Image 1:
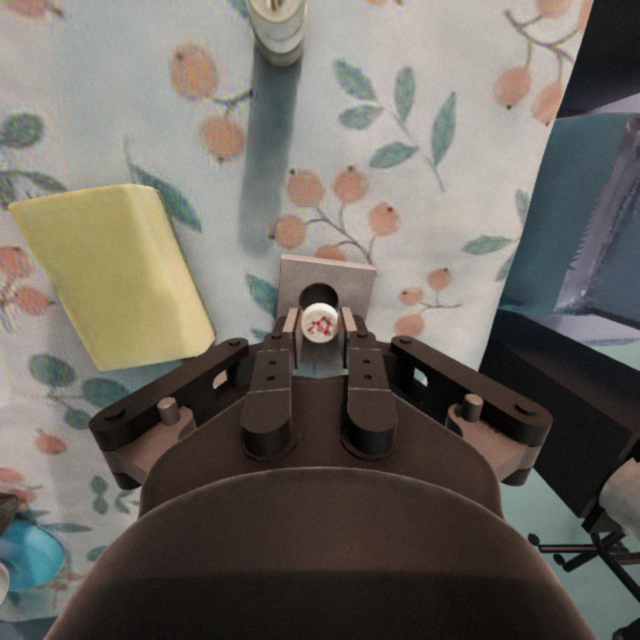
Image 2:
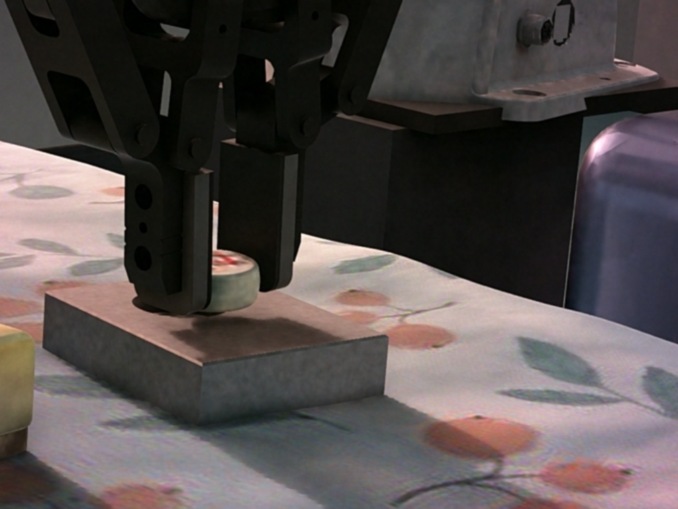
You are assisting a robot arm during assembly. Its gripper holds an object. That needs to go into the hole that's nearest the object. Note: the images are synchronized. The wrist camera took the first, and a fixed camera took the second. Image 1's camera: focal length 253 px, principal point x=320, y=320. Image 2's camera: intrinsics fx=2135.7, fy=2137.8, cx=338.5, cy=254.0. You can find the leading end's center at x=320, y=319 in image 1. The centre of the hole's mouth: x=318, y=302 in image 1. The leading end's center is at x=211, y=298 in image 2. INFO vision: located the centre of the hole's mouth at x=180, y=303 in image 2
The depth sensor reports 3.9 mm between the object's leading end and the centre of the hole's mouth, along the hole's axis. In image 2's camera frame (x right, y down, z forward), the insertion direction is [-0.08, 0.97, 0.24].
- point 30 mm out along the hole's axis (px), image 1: x=321, y=320
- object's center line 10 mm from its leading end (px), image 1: x=319, y=326
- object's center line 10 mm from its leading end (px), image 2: x=213, y=262
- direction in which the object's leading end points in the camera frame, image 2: [-0.06, 0.95, 0.30]
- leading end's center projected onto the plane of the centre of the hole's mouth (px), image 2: x=210, y=313
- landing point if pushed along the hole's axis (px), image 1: x=319, y=317

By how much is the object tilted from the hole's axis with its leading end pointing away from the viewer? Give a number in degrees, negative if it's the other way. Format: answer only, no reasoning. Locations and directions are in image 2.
3

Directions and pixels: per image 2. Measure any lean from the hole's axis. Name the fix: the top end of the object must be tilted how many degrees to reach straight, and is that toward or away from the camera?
3 degrees away from the camera

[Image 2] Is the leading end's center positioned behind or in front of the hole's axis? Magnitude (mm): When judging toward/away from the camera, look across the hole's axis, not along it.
in front, 7.2 mm

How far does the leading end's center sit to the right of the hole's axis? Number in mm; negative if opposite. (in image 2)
7.9

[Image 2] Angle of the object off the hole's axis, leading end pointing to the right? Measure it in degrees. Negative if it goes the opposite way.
1

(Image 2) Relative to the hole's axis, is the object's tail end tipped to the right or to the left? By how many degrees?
left, 1°
